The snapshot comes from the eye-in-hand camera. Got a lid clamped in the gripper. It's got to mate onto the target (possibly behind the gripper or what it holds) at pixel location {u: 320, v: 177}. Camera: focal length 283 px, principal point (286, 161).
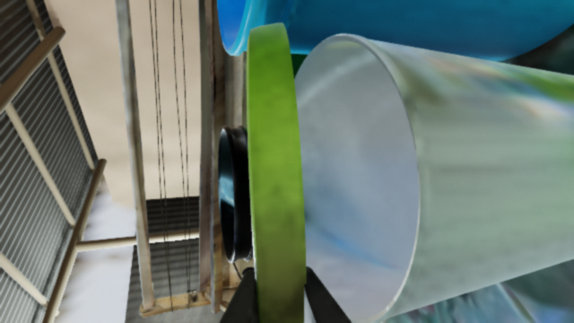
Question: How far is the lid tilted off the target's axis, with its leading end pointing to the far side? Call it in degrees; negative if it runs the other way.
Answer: -15

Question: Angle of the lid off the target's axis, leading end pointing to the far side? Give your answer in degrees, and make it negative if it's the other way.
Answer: -15
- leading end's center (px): (285, 182)
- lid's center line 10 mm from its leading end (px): (264, 183)
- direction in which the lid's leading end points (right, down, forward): [1.00, -0.05, 0.07]
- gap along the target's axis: 0.0195 m
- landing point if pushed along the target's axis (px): (322, 179)
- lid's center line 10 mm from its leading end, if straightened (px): (265, 183)
